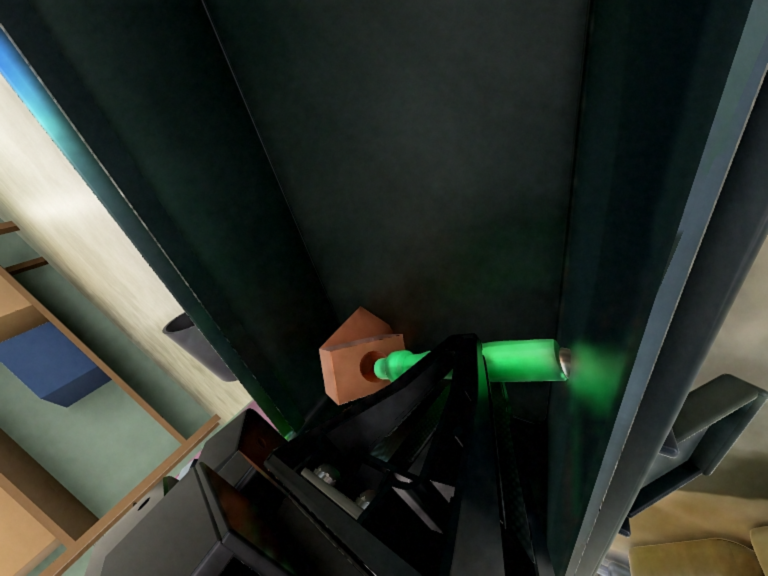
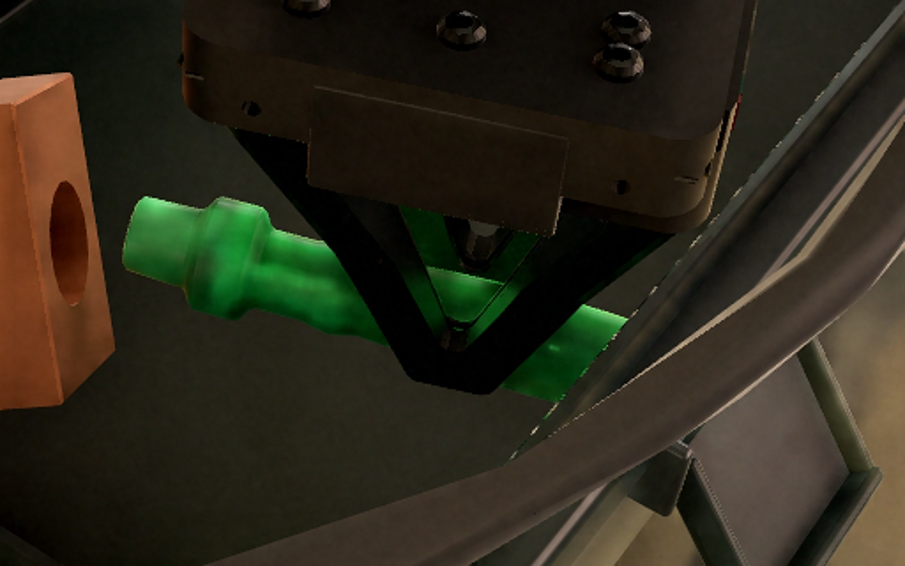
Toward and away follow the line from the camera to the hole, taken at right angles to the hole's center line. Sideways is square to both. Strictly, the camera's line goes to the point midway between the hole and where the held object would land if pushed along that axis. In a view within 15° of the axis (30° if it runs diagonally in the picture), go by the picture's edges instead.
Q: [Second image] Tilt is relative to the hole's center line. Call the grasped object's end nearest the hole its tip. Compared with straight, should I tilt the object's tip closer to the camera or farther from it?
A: Farther from the camera.
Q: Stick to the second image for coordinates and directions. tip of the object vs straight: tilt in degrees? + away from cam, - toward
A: -7°
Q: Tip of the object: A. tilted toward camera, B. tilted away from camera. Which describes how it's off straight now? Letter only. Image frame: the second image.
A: A
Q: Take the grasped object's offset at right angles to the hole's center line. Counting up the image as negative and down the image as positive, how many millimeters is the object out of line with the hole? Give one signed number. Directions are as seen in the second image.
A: -0.9 mm
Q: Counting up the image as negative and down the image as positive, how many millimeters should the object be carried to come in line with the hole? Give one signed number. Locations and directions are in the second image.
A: +0.9 mm
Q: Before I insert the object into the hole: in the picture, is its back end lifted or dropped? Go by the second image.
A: Dropped
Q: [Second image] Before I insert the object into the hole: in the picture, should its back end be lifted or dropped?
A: Lifted
